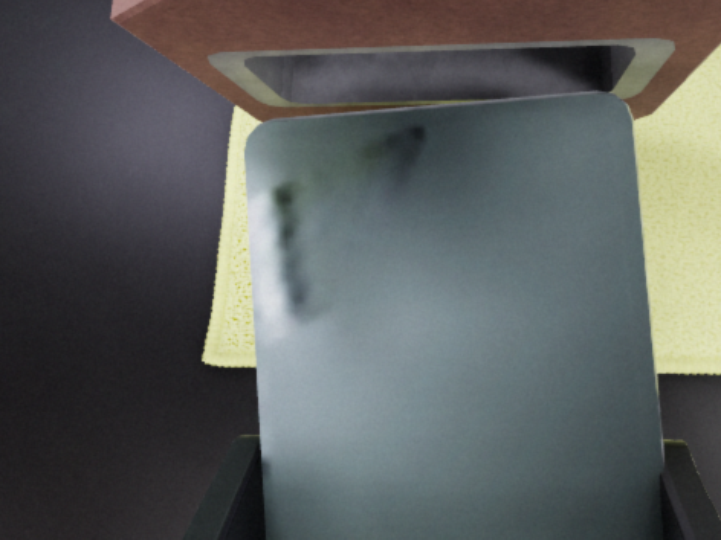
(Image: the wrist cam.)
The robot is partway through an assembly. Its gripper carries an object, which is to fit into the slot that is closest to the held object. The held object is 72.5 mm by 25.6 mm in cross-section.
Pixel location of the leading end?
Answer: x=434, y=112

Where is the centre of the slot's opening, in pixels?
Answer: x=437, y=78

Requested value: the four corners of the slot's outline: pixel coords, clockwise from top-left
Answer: x=234, y=57, x=642, y=44, x=608, y=97, x=288, y=104

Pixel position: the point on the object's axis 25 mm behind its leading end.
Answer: x=444, y=236

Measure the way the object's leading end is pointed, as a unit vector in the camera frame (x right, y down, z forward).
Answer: [-0.07, -1.00, 0.05]

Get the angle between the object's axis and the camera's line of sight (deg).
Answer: 81

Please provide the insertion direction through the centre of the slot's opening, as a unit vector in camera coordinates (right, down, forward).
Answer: [0.01, -0.98, 0.19]

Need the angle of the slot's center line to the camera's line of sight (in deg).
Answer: 69

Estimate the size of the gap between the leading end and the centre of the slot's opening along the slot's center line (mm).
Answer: 8

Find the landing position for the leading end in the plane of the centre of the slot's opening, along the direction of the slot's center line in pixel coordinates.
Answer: x=435, y=72

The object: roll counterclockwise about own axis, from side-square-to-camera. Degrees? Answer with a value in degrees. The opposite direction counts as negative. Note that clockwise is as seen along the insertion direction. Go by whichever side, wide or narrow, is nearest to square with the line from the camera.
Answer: 4

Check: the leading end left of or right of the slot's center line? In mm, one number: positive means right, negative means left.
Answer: -1

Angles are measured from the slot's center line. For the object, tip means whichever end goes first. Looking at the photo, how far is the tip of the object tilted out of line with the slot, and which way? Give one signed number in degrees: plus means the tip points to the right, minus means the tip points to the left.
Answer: -5°

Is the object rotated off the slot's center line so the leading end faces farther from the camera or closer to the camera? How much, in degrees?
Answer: 8° closer

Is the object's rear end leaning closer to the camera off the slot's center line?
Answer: no

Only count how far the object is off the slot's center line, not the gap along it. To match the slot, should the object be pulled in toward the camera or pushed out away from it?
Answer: Pushed out
